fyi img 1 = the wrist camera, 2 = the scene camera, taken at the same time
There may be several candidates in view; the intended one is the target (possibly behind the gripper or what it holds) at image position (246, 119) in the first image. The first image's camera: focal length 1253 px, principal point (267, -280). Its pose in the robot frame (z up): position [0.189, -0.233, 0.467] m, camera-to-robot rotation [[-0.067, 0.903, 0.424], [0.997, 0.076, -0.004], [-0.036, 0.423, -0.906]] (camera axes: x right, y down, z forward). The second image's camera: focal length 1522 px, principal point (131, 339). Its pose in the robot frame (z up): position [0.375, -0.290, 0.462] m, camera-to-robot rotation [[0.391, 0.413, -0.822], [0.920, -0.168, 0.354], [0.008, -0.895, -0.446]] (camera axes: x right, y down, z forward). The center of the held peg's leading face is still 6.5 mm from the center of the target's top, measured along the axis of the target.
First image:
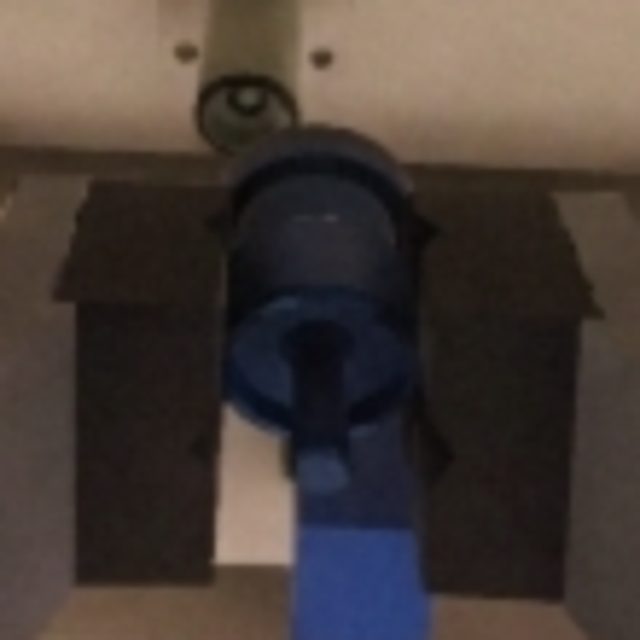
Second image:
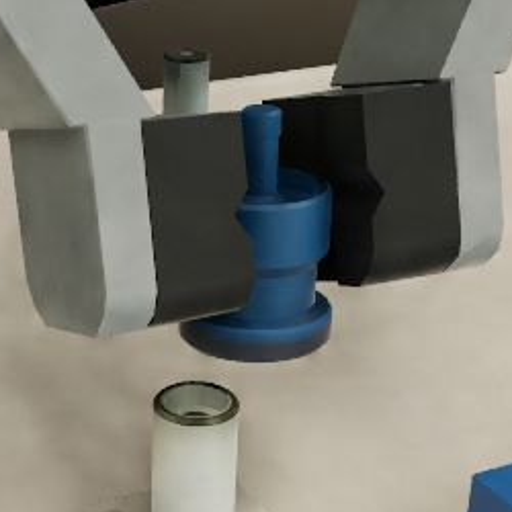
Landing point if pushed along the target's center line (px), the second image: (251, 394)
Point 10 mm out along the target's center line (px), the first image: (239, 219)
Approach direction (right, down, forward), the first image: [0.04, -0.42, 0.91]
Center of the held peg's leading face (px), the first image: (314, 199)
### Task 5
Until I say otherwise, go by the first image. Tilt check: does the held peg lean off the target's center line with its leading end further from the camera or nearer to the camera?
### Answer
Further
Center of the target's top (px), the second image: (196, 400)
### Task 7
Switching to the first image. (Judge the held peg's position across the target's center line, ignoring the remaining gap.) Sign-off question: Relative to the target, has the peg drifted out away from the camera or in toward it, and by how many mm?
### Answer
Out away from the camera, 1 mm
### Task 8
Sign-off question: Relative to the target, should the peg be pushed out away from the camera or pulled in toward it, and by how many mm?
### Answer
In toward the camera, 1 mm
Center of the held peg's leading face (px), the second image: (254, 334)
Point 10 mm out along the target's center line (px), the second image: (199, 306)
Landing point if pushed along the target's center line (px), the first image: (314, 135)
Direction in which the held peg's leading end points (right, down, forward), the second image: [0.01, 0.92, 0.38]
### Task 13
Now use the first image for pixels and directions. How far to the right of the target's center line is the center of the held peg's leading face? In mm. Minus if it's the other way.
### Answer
5
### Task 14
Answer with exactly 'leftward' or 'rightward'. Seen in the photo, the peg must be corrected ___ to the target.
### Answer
leftward
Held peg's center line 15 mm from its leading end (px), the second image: (258, 183)
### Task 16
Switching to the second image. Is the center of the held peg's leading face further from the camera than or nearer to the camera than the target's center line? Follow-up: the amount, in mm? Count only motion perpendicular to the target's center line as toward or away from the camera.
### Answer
2 mm further
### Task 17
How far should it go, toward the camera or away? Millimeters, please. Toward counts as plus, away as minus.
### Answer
+2 mm
